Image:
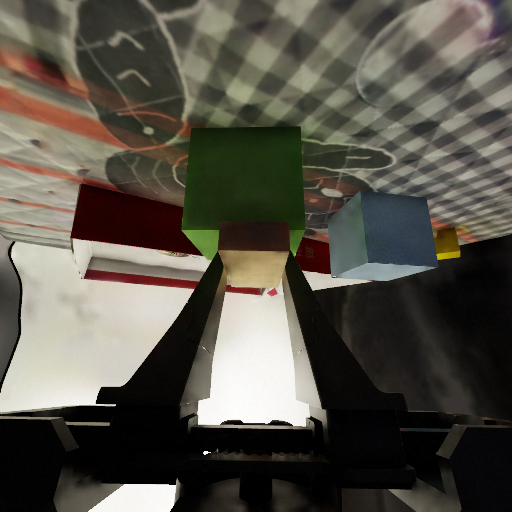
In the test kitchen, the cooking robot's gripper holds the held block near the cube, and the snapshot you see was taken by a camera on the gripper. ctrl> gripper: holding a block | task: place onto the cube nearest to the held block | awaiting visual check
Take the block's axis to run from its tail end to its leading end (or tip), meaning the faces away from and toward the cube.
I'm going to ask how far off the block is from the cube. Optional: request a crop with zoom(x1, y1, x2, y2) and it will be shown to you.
zoom(170, 150, 440, 420)
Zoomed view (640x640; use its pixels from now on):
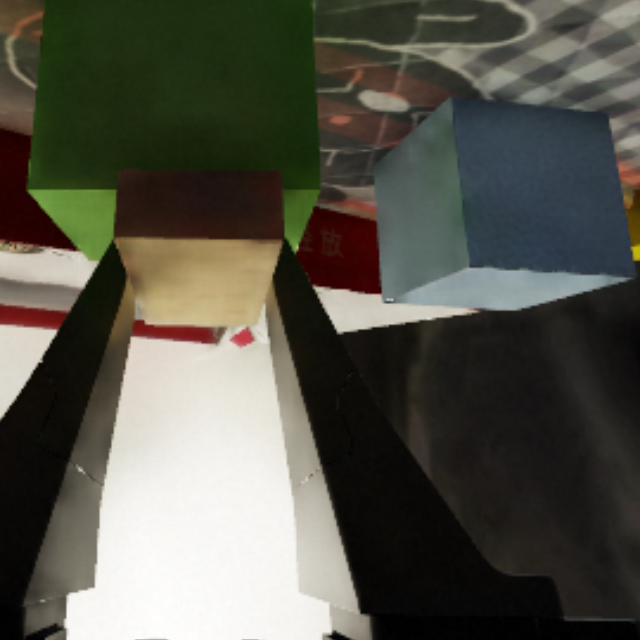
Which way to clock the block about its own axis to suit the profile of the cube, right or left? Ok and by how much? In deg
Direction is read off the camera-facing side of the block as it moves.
2° left
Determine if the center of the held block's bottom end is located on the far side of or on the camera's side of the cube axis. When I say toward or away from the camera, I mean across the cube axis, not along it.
Camera's side
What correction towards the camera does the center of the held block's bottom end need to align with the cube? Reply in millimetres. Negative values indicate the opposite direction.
-14.5
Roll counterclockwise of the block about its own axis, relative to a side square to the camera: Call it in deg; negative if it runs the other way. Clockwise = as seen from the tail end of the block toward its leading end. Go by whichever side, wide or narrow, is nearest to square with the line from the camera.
1
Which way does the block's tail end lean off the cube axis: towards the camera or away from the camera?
Towards
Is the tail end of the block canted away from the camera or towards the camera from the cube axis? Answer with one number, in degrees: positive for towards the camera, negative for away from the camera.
5
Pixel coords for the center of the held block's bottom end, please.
(201,233)
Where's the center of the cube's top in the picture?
(182,233)
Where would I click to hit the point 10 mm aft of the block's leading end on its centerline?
(200,275)
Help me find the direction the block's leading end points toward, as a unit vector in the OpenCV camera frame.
[0.02, -0.93, 0.36]
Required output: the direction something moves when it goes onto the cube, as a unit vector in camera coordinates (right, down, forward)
[0.02, -0.96, 0.27]
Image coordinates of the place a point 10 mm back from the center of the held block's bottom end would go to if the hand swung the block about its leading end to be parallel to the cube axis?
(200,276)
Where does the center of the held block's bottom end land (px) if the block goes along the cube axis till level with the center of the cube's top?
(201,215)
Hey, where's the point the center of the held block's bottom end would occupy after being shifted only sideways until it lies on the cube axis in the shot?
(182,250)
